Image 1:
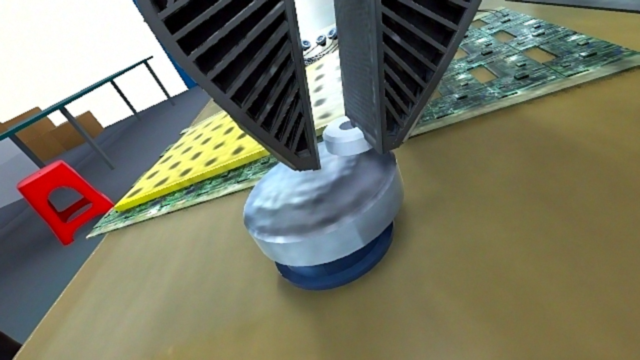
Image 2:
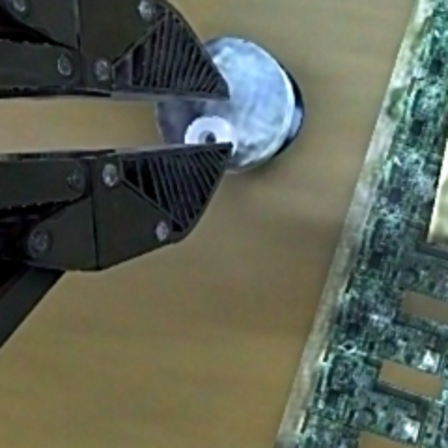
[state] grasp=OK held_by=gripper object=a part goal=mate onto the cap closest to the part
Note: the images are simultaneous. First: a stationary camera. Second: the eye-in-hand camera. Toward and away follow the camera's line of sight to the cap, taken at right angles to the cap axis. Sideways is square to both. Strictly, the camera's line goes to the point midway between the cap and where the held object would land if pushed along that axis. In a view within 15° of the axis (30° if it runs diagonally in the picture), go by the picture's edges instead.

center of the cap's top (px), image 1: (314, 179)
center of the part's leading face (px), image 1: (353, 140)
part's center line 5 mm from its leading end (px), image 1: (349, 124)
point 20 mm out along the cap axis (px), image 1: (284, 117)
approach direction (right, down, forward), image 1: [0.38, 0.78, 0.50]
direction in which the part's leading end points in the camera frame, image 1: [0.27, 0.81, 0.52]
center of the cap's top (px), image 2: (219, 102)
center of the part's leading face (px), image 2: (214, 140)
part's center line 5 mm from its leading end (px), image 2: (207, 139)
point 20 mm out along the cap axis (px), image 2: (192, 84)
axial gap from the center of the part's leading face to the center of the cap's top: 0.0051 m
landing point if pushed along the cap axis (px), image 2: (220, 144)
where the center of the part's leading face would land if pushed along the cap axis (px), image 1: (359, 155)
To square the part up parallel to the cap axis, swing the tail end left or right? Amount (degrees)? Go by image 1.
left, 7 deg
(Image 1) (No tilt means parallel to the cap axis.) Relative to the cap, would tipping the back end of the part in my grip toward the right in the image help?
No
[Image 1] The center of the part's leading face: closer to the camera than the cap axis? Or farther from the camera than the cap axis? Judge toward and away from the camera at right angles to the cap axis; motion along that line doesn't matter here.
farther
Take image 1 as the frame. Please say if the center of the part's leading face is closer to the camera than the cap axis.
no
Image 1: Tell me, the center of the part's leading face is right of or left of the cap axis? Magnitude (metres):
right, 0.0144 m
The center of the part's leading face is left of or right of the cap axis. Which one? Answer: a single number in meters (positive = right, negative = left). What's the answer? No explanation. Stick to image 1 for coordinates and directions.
+0.0144
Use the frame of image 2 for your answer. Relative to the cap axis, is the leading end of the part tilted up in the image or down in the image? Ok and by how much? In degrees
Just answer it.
up, 6 deg
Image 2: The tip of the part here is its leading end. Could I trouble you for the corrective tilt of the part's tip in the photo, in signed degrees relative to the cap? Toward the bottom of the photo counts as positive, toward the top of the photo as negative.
+6°
